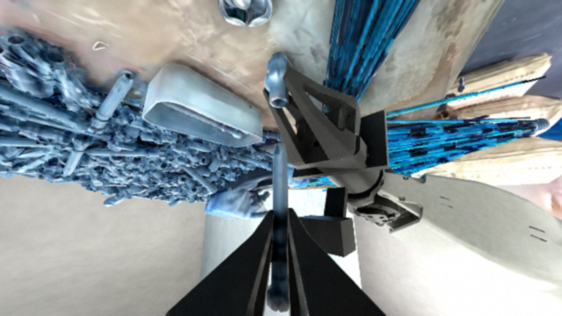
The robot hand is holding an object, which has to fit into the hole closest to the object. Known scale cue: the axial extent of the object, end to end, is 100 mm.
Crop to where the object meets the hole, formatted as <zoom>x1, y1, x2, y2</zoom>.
<zoom>190, 80, 340, 230</zoom>
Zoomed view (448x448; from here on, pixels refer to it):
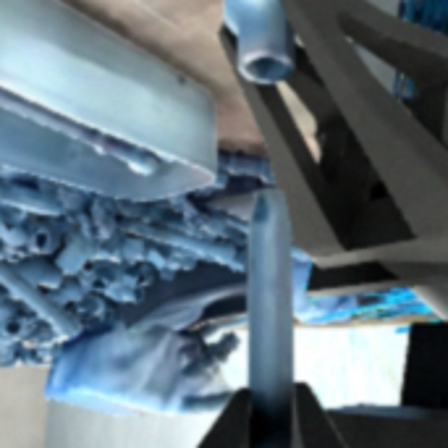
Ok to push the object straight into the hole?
Yes. It's lined up and straight, so slide it straight in.
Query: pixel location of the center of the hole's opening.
(266, 68)
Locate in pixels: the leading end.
(269, 192)
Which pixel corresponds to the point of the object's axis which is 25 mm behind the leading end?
(270, 295)
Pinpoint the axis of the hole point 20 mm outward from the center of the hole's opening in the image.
(267, 139)
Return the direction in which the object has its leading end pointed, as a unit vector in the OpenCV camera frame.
[-0.01, -0.98, 0.22]
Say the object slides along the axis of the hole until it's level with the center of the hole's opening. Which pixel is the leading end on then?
(268, 68)
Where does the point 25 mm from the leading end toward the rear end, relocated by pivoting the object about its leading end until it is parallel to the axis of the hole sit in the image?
(270, 294)
